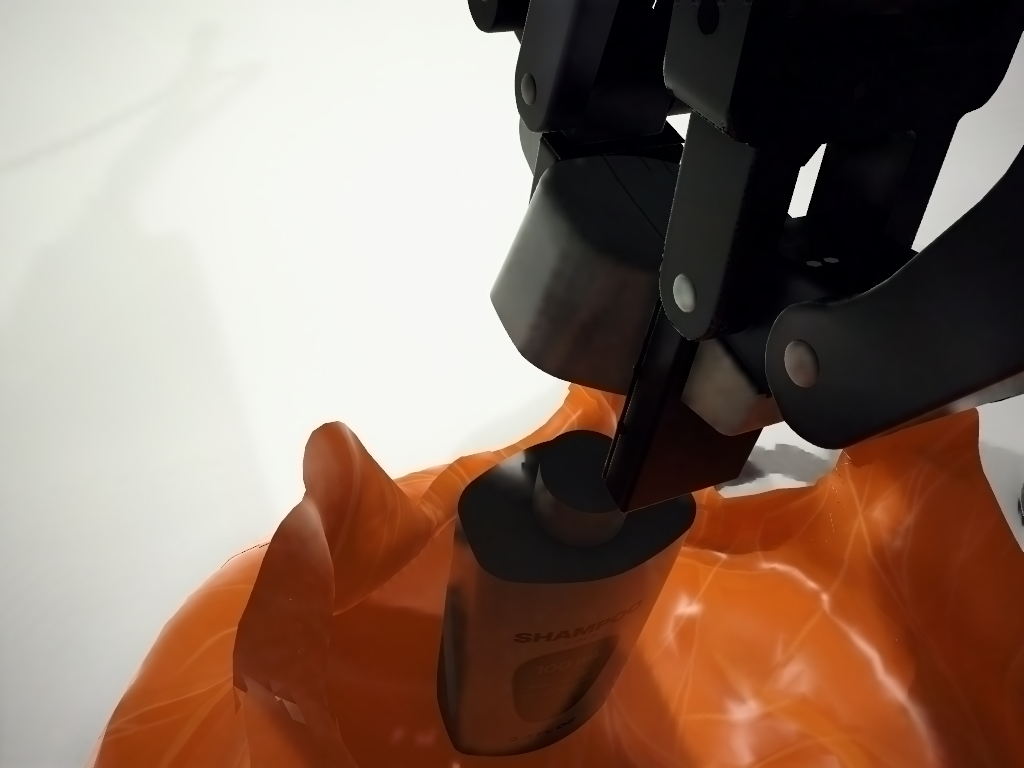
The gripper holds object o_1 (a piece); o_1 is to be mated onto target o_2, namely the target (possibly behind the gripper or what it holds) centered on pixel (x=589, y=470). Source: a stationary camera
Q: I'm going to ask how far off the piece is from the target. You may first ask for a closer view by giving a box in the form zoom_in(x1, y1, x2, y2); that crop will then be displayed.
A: zoom_in(410, 180, 850, 620)
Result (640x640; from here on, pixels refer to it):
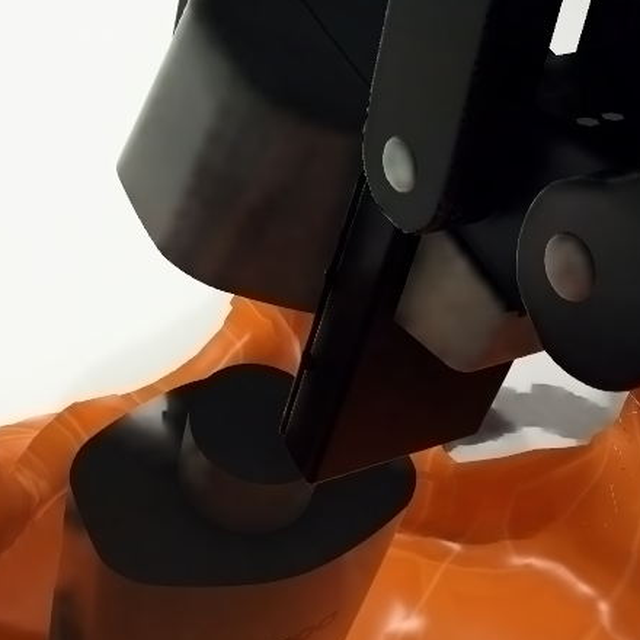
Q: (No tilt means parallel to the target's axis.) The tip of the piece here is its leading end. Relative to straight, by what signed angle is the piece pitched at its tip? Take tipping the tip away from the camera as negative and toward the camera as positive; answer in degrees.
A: +13.1°
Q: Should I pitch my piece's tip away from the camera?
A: Yes.
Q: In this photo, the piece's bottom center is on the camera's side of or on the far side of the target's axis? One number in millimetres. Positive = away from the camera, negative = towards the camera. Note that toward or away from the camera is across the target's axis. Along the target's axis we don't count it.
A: 2
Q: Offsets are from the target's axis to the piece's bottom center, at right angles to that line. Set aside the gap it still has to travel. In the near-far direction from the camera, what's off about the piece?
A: It's too far from the camera.
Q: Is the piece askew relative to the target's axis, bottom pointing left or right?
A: Left
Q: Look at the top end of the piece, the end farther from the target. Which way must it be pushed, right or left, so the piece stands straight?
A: Left
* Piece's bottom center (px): (319,218)
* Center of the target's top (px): (260,422)
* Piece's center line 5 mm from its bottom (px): (341,182)
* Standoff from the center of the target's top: 34 mm
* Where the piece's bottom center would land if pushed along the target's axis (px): (264,406)
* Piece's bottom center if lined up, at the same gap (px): (315,234)
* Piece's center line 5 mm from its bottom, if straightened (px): (329,184)
